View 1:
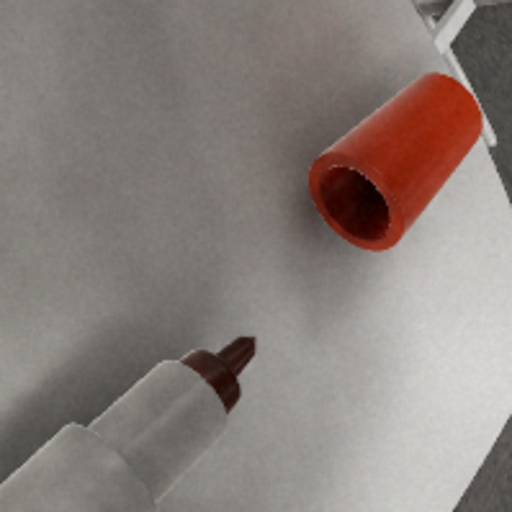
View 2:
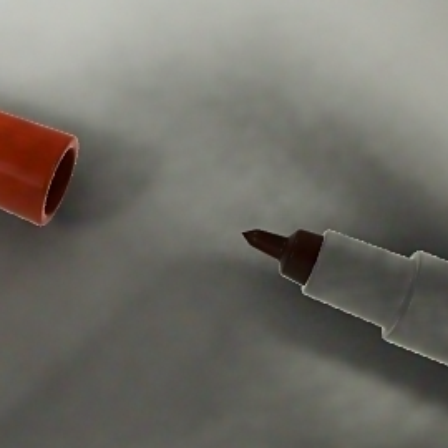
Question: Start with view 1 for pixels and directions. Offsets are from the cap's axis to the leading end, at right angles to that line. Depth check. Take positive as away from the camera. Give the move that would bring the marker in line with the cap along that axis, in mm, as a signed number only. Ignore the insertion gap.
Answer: +3.2
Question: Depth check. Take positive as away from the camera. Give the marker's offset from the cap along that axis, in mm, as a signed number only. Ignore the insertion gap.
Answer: -3.2
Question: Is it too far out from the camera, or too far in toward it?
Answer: Too far in toward the camera, 3.2 mm.
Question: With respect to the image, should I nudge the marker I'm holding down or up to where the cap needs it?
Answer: up
